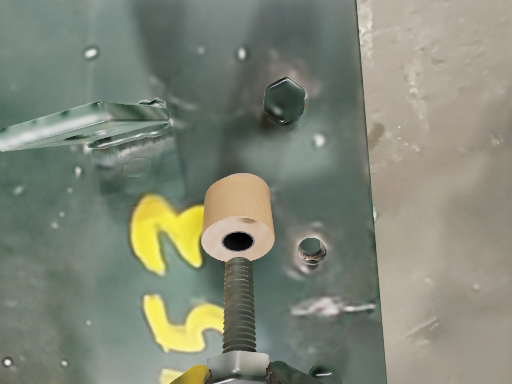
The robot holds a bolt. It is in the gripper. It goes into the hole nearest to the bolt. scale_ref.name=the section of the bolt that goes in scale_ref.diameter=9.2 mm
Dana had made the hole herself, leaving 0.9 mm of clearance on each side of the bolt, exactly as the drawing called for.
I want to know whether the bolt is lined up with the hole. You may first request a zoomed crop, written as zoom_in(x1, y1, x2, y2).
zoom_in(180, 190, 360, 370)
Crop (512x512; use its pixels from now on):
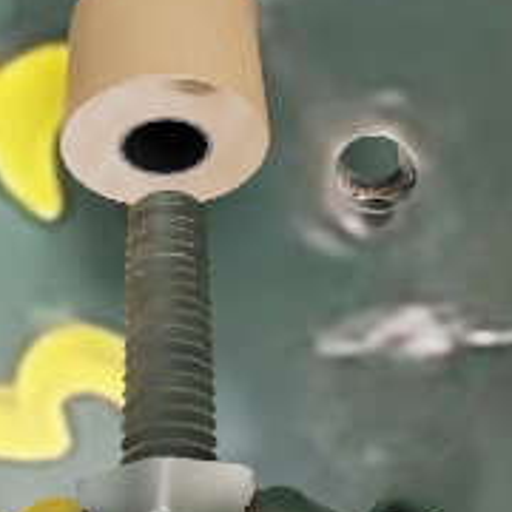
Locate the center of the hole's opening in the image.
(165, 147)
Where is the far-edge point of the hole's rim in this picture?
(165, 173)
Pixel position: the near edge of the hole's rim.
(164, 120)
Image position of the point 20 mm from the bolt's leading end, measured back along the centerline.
(168, 381)
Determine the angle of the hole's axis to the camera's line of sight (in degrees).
52.3°
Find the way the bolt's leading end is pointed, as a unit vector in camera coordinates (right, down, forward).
[-0.05, -0.69, 0.72]
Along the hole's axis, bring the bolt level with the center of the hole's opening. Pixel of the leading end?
(165, 132)
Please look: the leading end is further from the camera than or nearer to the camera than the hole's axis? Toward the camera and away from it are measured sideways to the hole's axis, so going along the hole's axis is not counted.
nearer
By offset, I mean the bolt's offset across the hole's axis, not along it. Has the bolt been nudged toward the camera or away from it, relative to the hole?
Toward it
